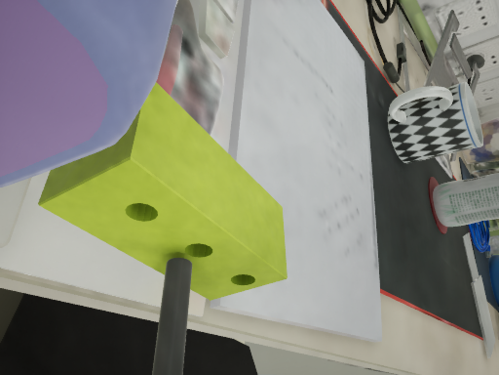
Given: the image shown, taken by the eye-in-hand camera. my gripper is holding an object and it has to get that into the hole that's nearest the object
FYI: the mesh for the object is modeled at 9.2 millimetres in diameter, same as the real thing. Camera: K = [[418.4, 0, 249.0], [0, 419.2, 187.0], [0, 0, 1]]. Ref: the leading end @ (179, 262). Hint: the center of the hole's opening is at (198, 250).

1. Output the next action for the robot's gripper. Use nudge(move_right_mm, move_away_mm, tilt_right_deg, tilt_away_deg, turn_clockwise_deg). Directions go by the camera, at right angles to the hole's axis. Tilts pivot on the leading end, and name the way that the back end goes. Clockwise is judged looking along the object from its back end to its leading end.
nudge(6.3, -4.1, 0, -2, 0)
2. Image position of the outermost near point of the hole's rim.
(199, 243)
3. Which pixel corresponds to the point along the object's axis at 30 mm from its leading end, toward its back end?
(170, 350)
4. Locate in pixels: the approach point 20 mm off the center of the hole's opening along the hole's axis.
(194, 305)
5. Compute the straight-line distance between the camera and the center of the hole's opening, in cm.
15.0 cm
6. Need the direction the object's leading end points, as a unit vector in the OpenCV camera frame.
[0.00, -0.81, 0.59]
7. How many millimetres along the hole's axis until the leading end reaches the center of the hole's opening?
2.9 mm
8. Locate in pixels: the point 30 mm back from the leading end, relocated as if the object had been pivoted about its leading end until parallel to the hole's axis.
(170, 349)
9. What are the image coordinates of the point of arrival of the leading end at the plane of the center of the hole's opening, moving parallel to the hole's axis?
(180, 255)
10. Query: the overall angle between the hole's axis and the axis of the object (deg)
2°
